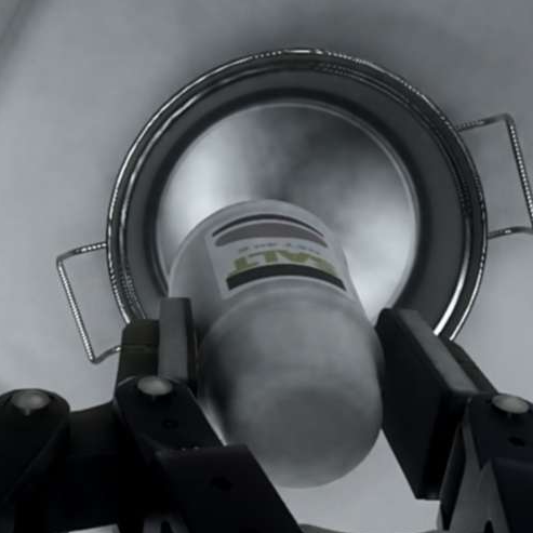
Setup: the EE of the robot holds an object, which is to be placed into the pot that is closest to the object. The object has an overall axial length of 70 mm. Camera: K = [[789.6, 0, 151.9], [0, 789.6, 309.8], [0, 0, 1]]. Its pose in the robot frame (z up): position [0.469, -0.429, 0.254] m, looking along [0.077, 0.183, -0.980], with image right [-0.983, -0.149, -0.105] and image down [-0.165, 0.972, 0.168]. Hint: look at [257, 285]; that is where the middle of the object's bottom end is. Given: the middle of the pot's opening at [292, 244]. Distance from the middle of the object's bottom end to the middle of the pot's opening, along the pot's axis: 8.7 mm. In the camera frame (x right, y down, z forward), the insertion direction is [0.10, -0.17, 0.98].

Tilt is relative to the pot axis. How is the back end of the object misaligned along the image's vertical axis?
Tilted down

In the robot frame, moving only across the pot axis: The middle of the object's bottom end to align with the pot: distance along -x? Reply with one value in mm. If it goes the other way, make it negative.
7.4

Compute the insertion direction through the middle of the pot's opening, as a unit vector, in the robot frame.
[0.00, 0.00, -1.00]

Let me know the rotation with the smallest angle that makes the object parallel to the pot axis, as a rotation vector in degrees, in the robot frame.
[12, 8, 0]

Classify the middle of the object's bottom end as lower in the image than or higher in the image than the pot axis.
Lower

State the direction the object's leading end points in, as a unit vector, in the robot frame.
[0.14, -0.22, -0.97]

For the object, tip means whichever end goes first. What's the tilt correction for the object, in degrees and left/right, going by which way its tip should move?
6° right

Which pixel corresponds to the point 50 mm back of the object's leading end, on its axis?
[288, 378]

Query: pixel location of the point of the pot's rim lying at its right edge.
[481, 245]

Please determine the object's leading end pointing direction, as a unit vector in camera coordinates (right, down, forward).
[0.00, -0.39, 0.92]

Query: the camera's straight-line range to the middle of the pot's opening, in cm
21.2 cm

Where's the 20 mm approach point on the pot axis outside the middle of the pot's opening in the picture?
[297, 251]

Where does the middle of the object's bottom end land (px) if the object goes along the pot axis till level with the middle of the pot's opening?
[256, 281]

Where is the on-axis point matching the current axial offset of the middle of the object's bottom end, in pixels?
[294, 247]

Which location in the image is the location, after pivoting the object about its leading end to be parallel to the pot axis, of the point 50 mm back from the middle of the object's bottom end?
[264, 321]
